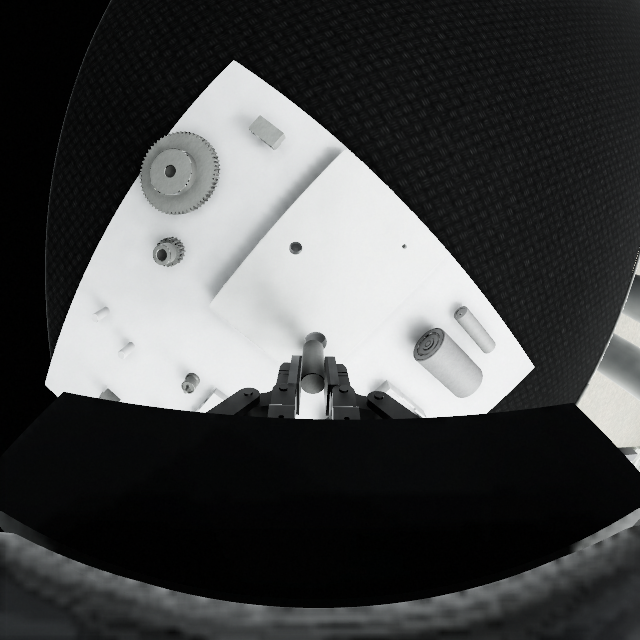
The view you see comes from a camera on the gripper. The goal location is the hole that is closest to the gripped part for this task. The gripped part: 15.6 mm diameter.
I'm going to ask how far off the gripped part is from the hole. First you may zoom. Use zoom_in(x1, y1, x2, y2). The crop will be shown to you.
zoom_in(260, 310, 360, 410)
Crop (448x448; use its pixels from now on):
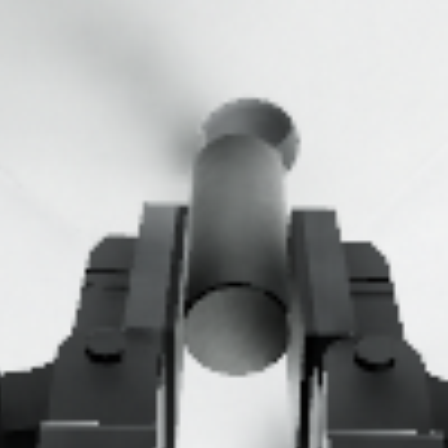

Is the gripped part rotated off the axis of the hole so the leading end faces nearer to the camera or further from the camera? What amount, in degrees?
nearer, 1°

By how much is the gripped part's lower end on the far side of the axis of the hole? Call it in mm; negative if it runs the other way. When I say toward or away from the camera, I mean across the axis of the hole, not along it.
5.1

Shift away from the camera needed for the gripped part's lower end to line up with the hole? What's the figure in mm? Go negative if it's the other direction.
-5.1
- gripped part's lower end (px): [238, 174]
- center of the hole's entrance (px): [249, 144]
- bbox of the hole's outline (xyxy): [198, 98, 299, 189]
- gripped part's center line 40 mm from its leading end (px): [237, 298]
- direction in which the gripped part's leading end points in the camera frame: [-0.01, -0.36, 0.93]
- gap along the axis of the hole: 0.9 mm
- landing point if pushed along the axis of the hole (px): [238, 171]
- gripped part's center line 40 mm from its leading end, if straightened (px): [239, 295]
